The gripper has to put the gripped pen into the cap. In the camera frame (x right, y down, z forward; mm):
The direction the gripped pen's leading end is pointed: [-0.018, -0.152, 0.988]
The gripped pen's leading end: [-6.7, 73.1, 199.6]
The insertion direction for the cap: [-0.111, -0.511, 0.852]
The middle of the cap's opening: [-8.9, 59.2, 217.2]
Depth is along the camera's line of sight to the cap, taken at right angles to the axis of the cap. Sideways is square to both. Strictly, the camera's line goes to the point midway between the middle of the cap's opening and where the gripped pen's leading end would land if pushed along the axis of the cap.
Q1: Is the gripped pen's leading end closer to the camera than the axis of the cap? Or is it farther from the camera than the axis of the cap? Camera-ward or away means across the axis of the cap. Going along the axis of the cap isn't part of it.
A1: Farther

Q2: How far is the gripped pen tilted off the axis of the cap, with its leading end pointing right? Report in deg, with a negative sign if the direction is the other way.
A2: +4

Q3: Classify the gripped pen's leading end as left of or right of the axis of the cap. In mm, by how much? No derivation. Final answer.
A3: 0 mm

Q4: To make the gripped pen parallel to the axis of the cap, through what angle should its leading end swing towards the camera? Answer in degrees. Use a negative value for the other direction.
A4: +23
